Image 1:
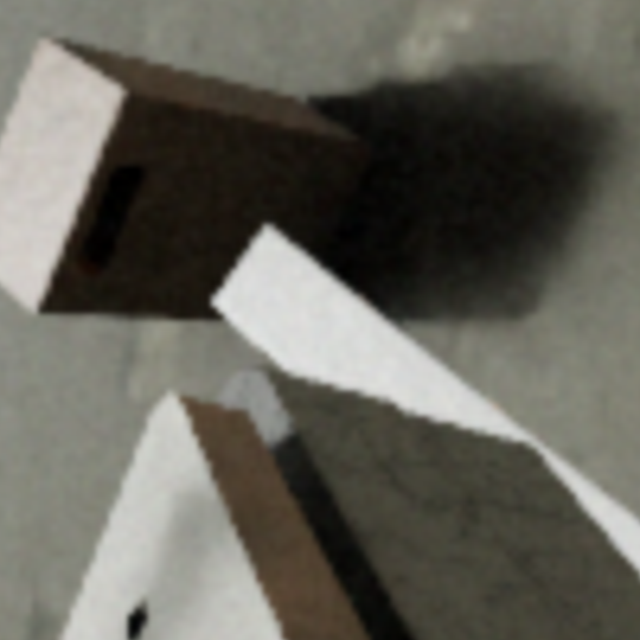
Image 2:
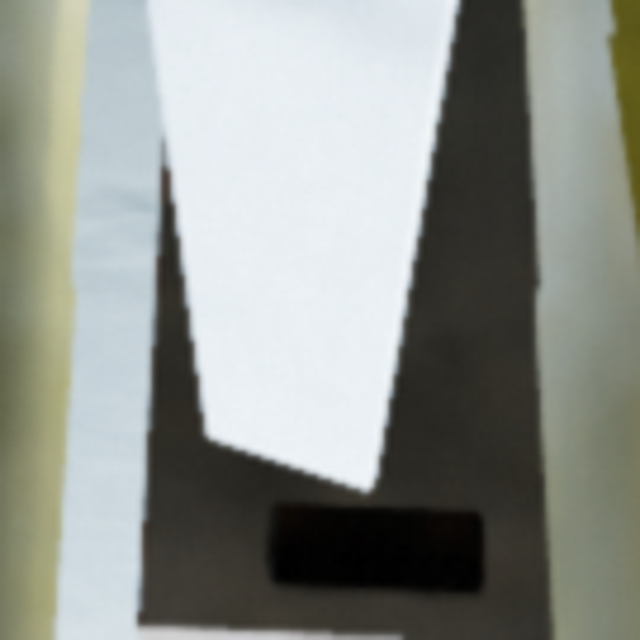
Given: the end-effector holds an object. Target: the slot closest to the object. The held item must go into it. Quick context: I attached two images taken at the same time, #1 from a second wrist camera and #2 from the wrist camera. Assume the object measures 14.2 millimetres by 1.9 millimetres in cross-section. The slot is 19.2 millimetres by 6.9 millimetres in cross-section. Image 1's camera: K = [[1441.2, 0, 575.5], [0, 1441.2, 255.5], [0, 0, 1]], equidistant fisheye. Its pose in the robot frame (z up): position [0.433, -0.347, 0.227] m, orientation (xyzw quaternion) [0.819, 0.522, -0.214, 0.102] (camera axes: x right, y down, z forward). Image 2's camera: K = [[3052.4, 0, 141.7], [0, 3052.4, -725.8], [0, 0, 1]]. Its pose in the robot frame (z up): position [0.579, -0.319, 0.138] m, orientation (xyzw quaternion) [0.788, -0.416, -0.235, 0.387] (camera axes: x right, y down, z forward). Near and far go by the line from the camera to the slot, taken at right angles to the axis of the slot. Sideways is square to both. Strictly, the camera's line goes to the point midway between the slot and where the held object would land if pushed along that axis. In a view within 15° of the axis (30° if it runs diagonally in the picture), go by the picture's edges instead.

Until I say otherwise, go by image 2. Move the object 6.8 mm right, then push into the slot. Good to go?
No. Swing the object's rear end 7° up in the image, pivoting on its leading end. Turn it 15° counterclockwise, as seen from its rear end. Then make that move, and guide it straight in.
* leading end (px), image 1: (243,265)
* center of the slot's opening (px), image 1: (109,220)
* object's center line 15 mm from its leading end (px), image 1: (304,318)
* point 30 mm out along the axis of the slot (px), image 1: (233,313)
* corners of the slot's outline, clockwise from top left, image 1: (116,162), (147,167), (103,275), (71,273)
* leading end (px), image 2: (290,452)
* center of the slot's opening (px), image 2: (375,547)
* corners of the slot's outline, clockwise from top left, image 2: (268,502), (484,511), (484,593), (266,584)
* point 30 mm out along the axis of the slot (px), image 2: (374,452)
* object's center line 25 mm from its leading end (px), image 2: (291,400)
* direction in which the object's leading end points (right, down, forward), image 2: [0.04, 0.49, 0.87]
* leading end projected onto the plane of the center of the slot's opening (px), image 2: (298,541)
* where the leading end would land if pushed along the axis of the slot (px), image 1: (126,181)
